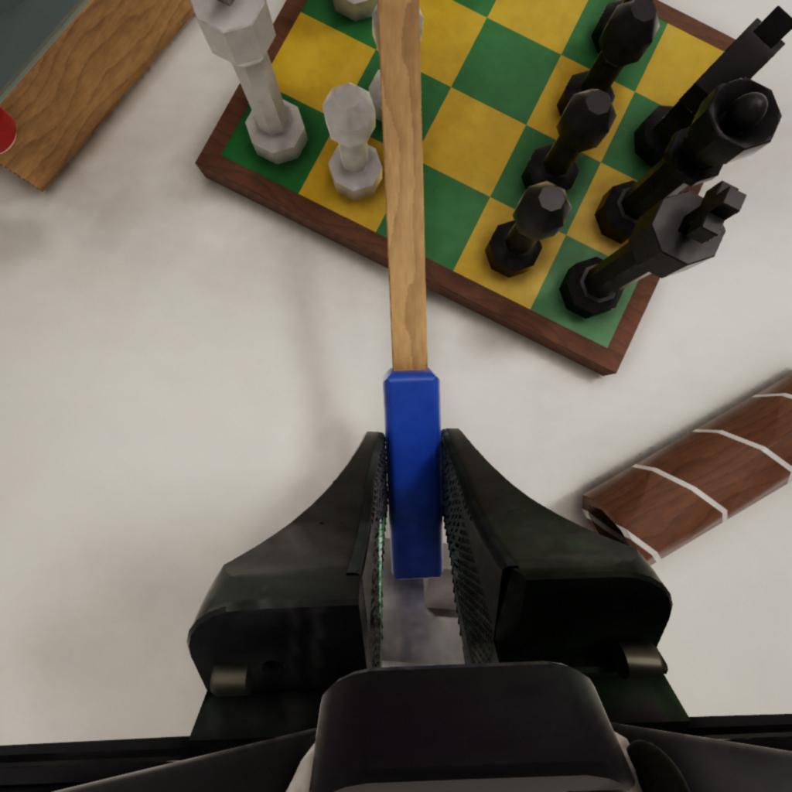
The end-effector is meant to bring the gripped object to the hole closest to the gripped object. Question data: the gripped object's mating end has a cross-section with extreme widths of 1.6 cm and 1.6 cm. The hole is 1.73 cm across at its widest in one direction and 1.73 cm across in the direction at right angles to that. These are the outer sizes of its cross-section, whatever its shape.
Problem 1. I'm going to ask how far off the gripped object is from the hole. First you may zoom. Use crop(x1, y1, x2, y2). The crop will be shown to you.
crop(350, 390, 610, 650)
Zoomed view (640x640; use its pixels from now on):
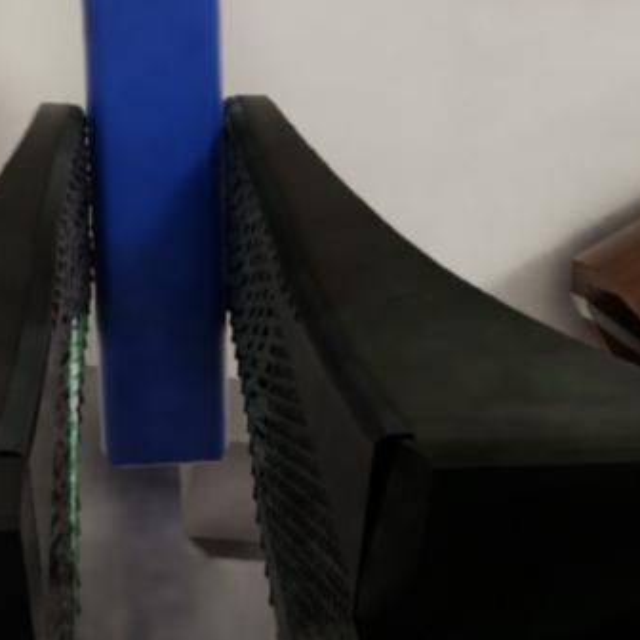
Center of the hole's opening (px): (247, 497)
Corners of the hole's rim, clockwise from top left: (178, 436), (302, 447), (326, 566), (184, 555)
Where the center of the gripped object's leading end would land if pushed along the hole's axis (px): (159, 455)
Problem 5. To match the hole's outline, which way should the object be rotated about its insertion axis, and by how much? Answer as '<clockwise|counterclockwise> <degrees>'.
clockwise 2
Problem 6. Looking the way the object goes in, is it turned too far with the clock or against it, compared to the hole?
Against it
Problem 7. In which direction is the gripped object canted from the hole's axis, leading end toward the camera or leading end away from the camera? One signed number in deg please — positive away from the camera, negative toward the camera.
-11
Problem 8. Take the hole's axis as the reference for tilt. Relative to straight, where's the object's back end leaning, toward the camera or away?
It's leaning away from the camera.
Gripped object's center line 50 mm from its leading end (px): (150, 72)
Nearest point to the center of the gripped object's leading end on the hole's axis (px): (251, 479)
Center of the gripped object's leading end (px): (162, 437)
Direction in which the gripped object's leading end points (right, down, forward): [0.04, 0.98, 0.21]
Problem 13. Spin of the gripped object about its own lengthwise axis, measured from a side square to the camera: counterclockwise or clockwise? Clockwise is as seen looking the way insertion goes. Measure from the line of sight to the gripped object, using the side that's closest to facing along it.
Counterclockwise
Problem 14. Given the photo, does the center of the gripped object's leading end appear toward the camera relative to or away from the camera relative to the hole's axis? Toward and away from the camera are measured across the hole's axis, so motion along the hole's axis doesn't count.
Away
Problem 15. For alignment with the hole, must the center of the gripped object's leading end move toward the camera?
Yes
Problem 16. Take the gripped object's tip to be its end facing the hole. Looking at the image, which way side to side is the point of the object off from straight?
Right
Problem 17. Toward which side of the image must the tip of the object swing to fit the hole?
Left
